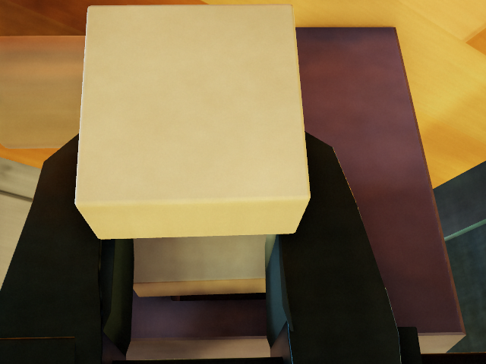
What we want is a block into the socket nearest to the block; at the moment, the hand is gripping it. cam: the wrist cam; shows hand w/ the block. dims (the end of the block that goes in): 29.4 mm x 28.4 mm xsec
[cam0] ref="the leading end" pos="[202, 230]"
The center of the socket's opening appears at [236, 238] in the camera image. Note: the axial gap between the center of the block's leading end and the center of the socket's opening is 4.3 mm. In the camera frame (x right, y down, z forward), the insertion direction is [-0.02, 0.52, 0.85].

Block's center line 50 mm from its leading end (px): [195, 134]
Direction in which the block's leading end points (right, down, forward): [-0.04, 0.36, 0.93]
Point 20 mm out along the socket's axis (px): [237, 194]
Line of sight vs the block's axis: 16 degrees
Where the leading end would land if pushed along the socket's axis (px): [203, 238]
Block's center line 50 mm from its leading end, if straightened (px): [190, 83]
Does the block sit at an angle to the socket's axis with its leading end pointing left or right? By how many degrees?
Left, 1 degree
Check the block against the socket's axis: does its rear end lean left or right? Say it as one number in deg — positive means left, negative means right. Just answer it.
-1
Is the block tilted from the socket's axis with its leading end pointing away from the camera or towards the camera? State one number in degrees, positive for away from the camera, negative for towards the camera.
10
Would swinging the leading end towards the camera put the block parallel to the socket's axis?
Yes
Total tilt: 10 degrees
